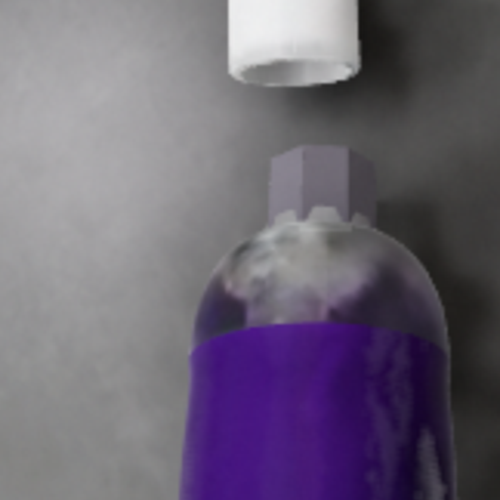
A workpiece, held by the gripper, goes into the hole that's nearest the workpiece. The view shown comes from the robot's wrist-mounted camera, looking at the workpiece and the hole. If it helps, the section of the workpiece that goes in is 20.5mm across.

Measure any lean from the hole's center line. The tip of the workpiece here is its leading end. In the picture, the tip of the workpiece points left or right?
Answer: right
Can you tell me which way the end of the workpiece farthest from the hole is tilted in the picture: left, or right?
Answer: Left
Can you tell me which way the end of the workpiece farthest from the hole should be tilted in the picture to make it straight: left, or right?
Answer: Right
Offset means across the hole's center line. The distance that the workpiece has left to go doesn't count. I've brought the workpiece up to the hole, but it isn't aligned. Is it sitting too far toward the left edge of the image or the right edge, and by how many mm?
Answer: The right edge, 4.6 mm
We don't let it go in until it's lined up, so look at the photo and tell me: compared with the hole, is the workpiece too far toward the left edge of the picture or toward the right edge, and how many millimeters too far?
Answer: Toward the right edge, 4.6 mm
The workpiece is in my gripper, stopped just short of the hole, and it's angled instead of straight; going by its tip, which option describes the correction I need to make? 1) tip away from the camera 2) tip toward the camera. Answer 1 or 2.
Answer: 2
